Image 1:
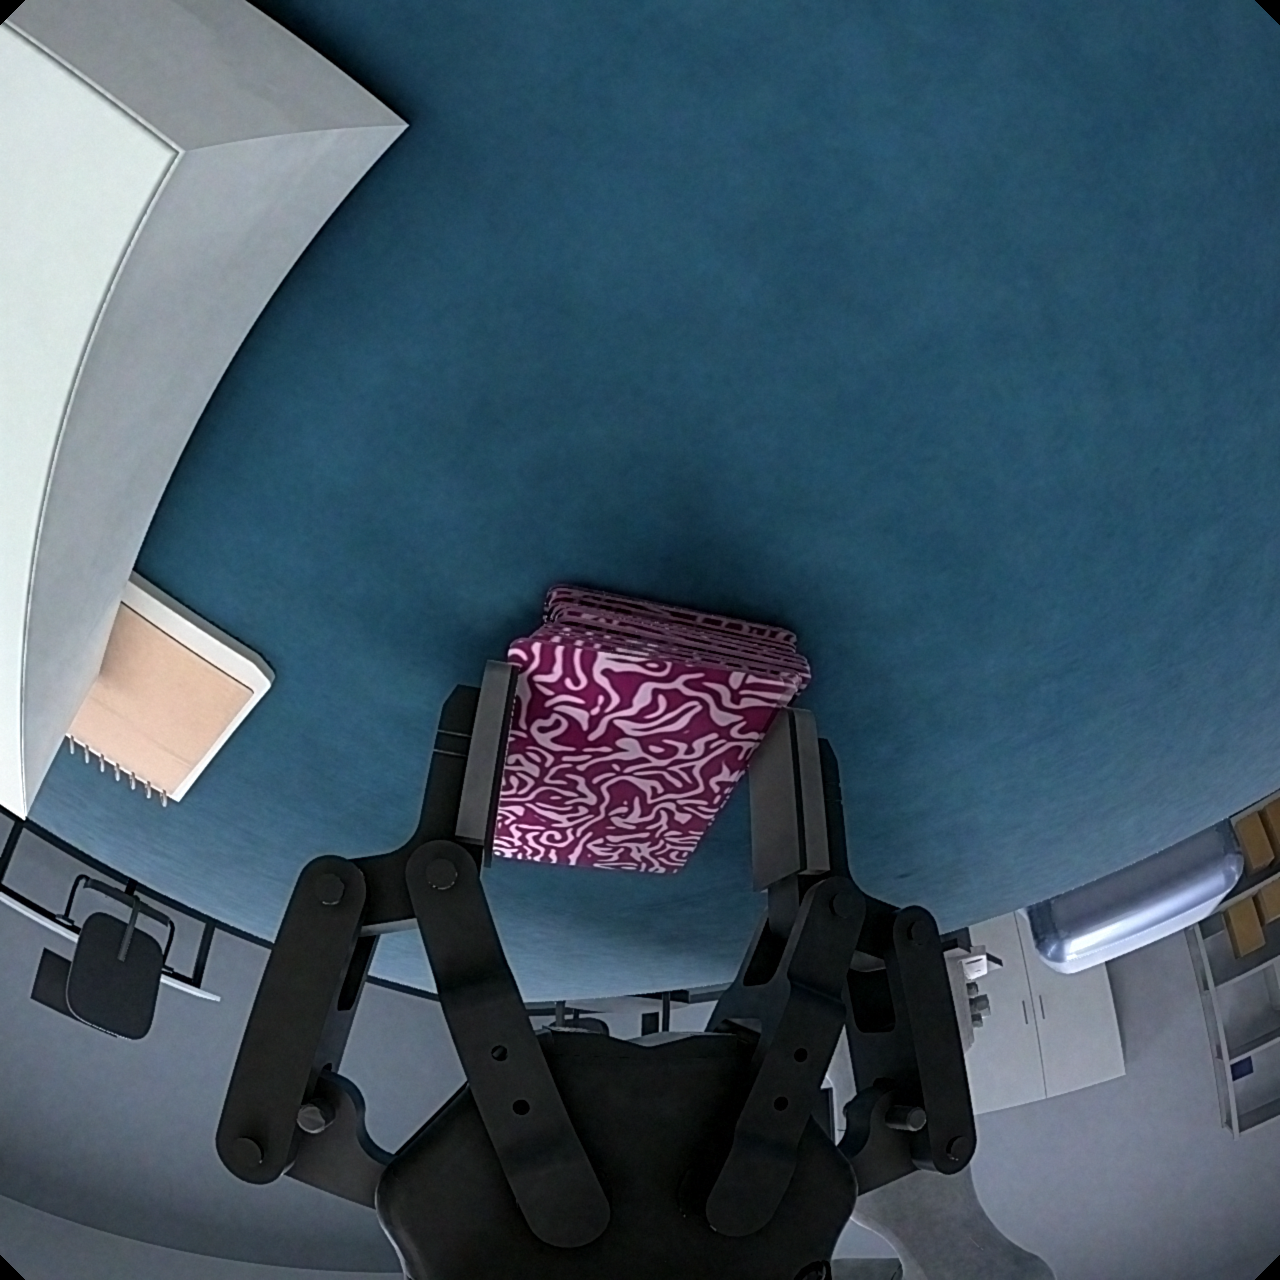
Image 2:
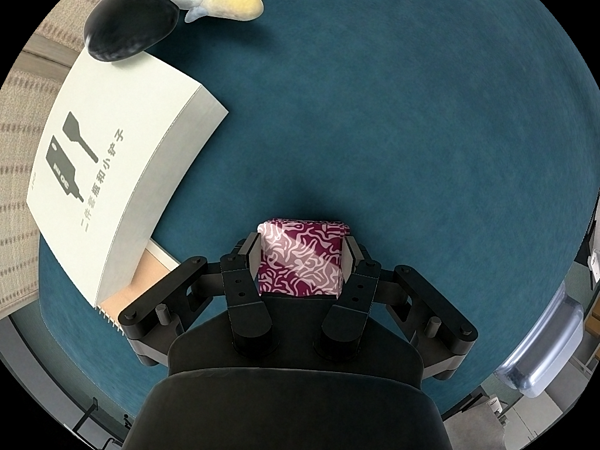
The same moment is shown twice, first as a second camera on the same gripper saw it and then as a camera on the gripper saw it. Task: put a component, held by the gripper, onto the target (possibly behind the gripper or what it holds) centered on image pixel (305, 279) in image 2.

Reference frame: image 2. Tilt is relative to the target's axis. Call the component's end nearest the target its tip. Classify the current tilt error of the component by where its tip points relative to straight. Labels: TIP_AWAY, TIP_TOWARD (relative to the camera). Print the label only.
TIP_AWAY
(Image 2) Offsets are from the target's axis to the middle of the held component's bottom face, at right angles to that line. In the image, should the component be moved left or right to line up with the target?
Right
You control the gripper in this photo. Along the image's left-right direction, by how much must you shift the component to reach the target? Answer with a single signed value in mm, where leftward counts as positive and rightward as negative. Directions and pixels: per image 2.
-2.8 mm
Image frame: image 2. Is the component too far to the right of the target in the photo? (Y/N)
N
